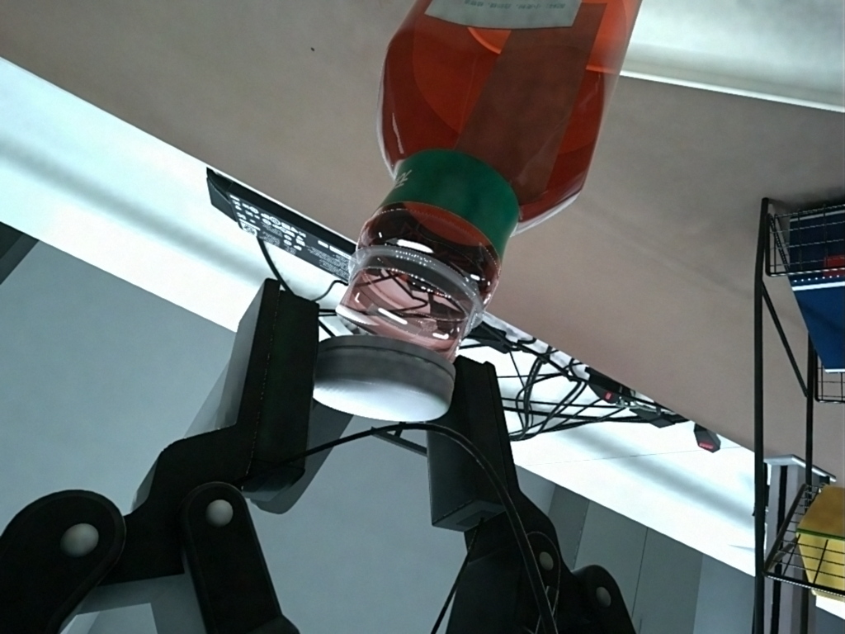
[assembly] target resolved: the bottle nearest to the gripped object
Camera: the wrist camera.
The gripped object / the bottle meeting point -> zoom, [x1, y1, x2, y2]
[270, 280, 500, 510]
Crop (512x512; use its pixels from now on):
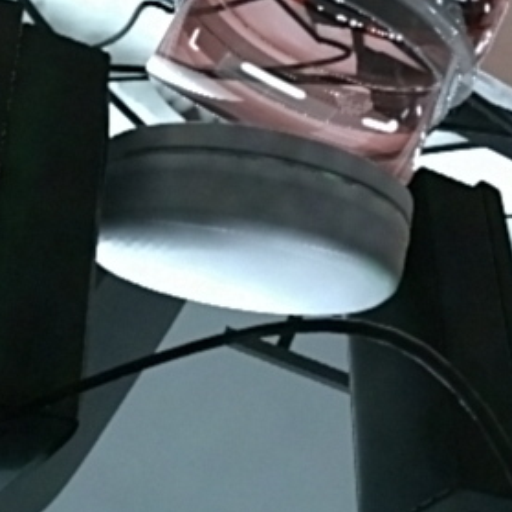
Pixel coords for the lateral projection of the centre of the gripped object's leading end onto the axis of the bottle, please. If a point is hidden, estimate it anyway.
(258, 169)
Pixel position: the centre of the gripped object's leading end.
(254, 184)
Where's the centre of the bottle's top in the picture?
(277, 125)
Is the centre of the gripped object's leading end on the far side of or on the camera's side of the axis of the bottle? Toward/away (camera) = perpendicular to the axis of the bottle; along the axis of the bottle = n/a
Far side
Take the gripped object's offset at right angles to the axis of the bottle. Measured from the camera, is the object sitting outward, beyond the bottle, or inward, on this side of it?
Outward
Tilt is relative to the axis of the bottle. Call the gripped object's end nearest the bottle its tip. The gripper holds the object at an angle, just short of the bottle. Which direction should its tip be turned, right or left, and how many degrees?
Right, 14 degrees
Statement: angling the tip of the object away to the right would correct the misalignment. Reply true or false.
true
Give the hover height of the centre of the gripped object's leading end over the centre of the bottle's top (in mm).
6 mm
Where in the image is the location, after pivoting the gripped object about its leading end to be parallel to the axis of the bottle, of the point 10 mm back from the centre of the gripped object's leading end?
(222, 256)
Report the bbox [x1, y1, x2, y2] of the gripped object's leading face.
[96, 120, 412, 235]
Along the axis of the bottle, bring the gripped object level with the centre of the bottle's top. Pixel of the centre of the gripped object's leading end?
(273, 143)
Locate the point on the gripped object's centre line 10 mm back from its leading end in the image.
(241, 261)
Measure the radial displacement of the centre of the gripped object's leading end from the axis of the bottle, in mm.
6 mm
